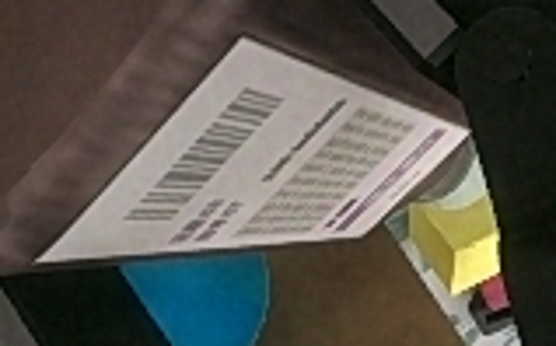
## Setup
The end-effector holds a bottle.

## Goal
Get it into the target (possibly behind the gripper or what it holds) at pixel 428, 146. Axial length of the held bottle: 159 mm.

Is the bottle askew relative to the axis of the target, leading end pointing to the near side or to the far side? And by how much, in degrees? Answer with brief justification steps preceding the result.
Leading end at x=421, y=143
50 mm back along its center line: x=362, y=123
If it were straight, that would be at x=312, y=108
The difference has a component of 44.5 px to the near side
At about 2.71 px/mm, that's 44.5 / 2.71 = 16.4 mm
Its tail end leans asin(16.4 / 50) = 19° that way, so its leading end points to the far side
Final answer: far side, 19°

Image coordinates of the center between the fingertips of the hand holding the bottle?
x=146, y=68

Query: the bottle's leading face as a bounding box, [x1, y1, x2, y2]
[374, 93, 469, 192]

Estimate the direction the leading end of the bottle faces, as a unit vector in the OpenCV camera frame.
[0.31, 0.01, 0.95]

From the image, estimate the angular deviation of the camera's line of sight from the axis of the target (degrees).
37°

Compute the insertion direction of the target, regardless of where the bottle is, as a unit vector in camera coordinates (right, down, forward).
[0.59, 0.10, 0.80]

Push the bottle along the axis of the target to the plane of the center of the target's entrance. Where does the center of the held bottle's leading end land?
x=436, y=147
